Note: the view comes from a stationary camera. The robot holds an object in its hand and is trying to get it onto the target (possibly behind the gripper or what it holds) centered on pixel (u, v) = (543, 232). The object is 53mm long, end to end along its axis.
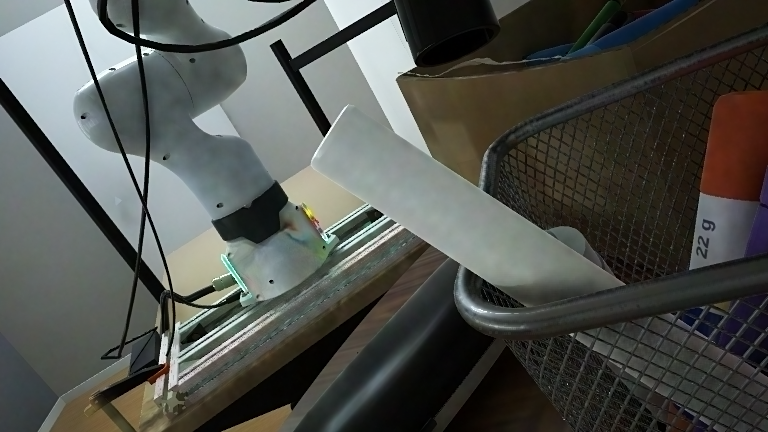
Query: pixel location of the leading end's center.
[457, 47]
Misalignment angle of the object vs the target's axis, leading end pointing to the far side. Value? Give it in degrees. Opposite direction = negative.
-24.5
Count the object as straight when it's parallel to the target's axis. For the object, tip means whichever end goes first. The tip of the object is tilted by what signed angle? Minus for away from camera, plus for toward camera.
+24.5°
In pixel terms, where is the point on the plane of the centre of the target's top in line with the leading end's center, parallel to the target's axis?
[536, 227]
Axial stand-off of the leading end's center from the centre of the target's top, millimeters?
45.5 mm
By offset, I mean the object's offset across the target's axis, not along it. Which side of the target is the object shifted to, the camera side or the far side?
The far side, 3.3 mm.
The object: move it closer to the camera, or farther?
Closer
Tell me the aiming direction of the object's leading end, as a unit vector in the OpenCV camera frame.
[0.33, 0.94, -0.04]
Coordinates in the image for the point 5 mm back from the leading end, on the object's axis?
[449, 25]
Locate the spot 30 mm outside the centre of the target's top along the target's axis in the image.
[492, 116]
